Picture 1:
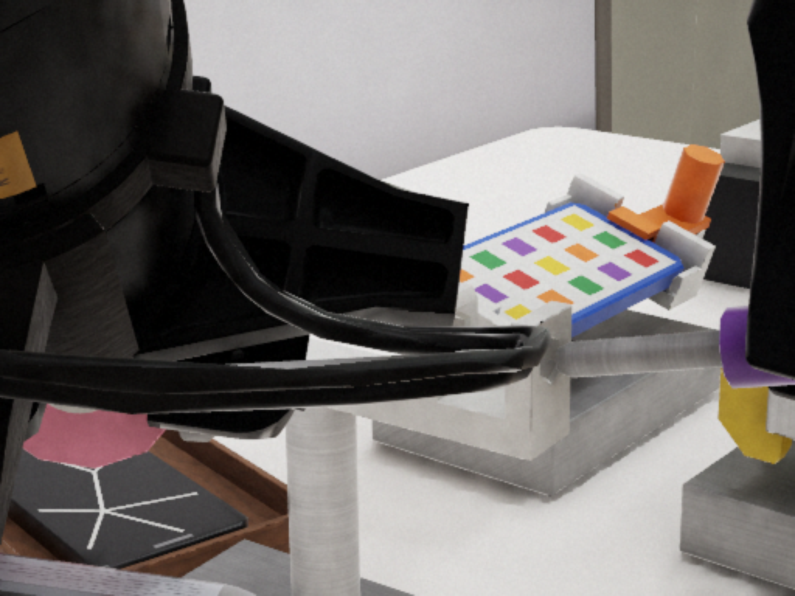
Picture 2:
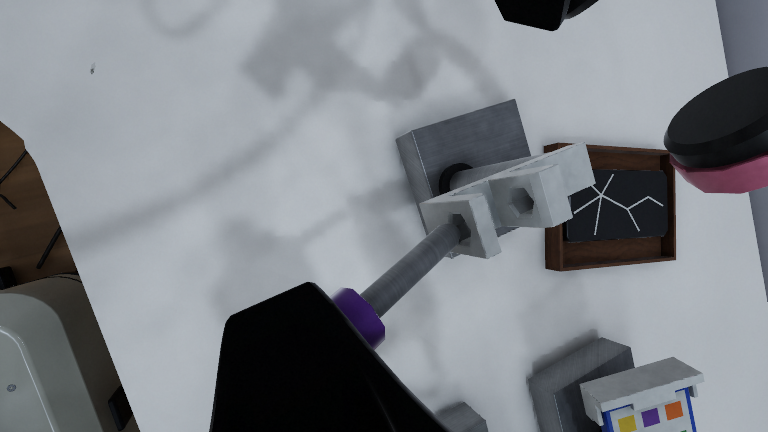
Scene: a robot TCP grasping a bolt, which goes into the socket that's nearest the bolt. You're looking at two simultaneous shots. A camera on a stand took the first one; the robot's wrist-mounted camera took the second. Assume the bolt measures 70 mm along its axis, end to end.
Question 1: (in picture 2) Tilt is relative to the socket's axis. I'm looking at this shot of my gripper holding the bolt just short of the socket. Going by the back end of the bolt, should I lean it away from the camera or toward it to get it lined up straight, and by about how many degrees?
Away from the camera, 8.5°
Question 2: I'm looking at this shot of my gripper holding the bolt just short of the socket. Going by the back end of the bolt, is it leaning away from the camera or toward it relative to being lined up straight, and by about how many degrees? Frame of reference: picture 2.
Toward the camera, 8.5°
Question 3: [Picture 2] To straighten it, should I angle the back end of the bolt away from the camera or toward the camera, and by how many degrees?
Away from the camera, 8.5 degrees
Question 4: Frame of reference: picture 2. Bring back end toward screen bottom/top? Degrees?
Toward screen top, 15.3°
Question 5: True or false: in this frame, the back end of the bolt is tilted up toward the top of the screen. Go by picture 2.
False
